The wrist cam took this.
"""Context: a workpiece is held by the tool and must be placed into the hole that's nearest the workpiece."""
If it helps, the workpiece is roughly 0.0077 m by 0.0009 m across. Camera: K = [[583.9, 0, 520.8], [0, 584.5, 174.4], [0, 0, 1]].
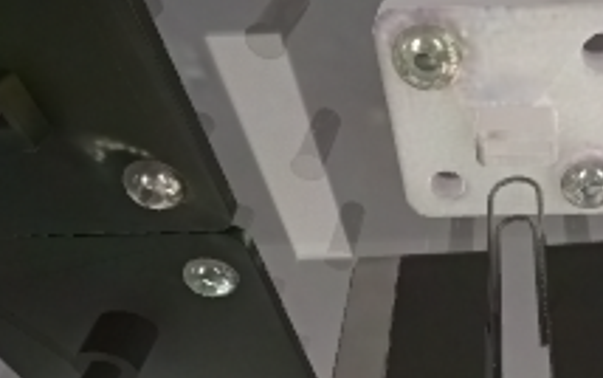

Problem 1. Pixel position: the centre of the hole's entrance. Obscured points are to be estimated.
(517, 148)
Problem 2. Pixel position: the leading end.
(514, 177)
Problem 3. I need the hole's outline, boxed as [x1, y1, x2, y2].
[484, 142, 549, 155]
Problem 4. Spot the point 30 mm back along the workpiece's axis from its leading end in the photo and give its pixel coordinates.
(521, 368)
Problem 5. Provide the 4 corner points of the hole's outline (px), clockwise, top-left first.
(484, 143), (549, 142), (549, 154), (485, 155)
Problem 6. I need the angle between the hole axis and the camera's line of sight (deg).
38°
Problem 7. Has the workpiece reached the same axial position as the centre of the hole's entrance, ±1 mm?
No
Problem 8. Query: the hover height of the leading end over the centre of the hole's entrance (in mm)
5.6 mm
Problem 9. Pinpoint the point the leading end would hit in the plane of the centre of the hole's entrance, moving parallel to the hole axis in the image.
(513, 152)
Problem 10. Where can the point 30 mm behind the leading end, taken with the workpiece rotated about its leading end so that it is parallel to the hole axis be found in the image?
(516, 365)
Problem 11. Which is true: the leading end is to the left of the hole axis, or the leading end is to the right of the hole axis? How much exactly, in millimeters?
Left, 0.5 mm
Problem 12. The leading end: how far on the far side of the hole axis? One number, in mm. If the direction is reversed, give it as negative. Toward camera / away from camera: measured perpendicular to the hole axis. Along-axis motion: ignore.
0.8
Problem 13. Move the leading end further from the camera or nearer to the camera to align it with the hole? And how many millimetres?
Nearer, 0.8 mm
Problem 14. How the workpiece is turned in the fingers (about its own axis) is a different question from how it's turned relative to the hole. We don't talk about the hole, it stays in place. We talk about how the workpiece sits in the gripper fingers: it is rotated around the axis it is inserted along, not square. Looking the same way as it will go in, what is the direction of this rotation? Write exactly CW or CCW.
CCW
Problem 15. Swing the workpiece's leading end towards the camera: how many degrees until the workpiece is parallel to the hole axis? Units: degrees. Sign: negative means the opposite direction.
-1
